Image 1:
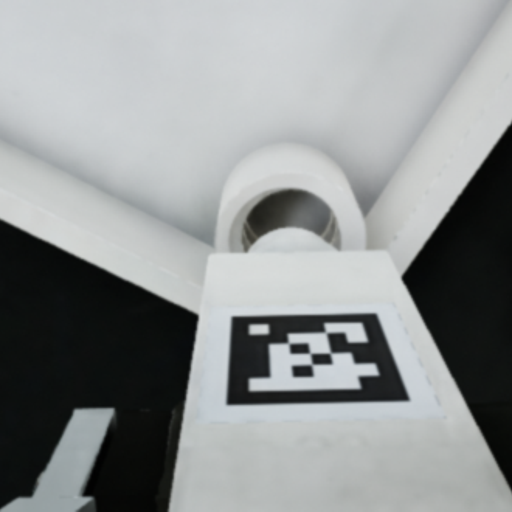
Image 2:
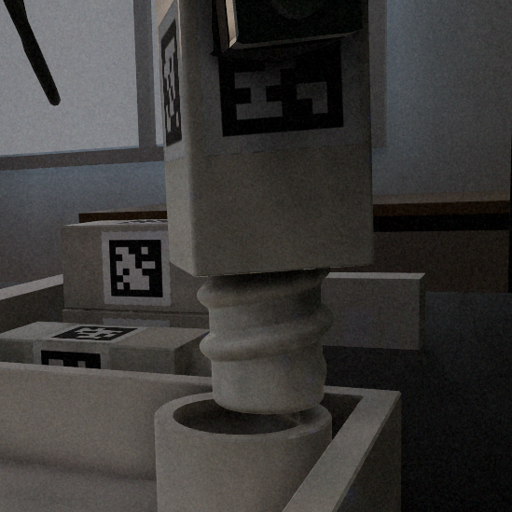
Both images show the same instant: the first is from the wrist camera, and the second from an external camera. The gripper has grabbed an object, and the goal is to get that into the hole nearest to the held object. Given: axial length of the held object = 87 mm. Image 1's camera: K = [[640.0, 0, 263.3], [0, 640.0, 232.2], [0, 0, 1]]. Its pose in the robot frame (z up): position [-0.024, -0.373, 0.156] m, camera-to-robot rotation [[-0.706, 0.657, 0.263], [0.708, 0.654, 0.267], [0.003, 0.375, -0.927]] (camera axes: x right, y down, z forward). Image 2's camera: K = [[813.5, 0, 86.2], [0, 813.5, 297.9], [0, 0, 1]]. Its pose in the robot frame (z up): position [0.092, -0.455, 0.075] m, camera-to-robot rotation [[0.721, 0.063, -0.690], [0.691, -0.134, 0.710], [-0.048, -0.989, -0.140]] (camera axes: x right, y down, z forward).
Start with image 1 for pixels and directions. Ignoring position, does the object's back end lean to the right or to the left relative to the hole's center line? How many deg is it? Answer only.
1 deg right

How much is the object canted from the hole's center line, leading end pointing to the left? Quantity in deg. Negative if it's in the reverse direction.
1

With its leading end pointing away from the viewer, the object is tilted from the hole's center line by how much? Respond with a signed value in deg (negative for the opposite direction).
1

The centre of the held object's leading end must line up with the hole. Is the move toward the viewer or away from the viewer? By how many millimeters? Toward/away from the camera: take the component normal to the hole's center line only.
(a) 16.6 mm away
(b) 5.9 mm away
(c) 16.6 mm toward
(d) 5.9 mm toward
d

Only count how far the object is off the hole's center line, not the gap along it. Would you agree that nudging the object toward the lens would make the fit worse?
No
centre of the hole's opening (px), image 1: (286, 240)
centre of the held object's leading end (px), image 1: (289, 269)
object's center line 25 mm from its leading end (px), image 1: (297, 328)
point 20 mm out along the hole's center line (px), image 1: (290, 282)
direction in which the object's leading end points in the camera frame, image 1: [-0.02, -0.36, 0.93]
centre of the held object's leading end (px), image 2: (267, 401)
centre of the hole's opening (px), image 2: (237, 414)
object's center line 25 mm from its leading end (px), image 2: (262, 267)
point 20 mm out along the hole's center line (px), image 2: (234, 307)
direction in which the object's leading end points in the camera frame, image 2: [0.07, 0.99, 0.12]
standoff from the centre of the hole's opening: 1.9 mm
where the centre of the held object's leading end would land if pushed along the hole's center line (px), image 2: (268, 411)
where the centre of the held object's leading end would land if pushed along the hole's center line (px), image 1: (289, 265)
